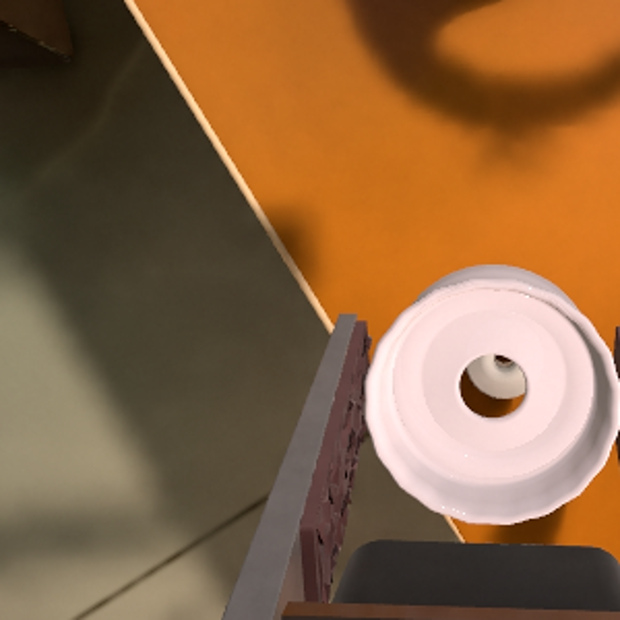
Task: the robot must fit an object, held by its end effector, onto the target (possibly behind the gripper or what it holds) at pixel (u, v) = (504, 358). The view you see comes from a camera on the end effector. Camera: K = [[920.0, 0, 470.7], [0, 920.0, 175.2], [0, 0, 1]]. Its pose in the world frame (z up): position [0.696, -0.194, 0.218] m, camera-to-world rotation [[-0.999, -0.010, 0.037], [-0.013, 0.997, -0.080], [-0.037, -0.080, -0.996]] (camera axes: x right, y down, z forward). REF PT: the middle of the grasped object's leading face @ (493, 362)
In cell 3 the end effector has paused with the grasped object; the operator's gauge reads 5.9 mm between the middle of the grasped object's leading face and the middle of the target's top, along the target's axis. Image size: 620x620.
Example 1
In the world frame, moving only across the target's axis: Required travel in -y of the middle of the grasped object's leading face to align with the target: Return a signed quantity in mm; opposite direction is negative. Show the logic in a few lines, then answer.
Move right ≈ 2.3 mm, along [-1.00, -0.01, 0.00]
Move down in the image ≈ -0.1 mm, along [-0.01, 1.00, 0.00]
y: 2.3 × -0.01 + -0.1 × 1.0 = -0.1 mm
So: +0.1

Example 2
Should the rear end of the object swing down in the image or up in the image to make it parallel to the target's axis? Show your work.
Leading end at (493, 362)
20 mm back along its center line: (492, 398)
If it were straight, that would be at (492, 375)
The difference has a component of 23.9 px down in the image
At about 5.47 px/mm, that's 23.9 / 5.47 = 4.4 mm
Its rear end leans asin(4.4 / 20) = 13° that way, so its leading end points up in the image
So: Up

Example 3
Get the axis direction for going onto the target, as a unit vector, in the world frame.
[0.00, 0.00, -1.00]

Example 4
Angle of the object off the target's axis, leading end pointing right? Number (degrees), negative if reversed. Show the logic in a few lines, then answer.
Leading end at (493, 362)
20 mm back along its center line: (492, 398)
If it were straight, that would be at (492, 375)
The difference has a component of 0.0 px left
At about 5.39 px/mm, that's 0.0 / 5.39 = 0.0 mm
Its rear end leans asin(0.0 / 20) = 0° that way
So: 0

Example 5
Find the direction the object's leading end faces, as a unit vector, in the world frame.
[0.00, -0.22, -0.98]

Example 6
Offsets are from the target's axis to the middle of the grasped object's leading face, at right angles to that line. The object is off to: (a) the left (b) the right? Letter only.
a

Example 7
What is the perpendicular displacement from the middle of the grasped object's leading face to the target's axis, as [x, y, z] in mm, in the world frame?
[-2.3, -0.1, 0.0]
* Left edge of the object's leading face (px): (393, 361)
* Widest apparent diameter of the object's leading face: 201 px
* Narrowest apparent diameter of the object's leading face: 191 px
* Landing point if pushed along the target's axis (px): (493, 358)
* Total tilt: 13°
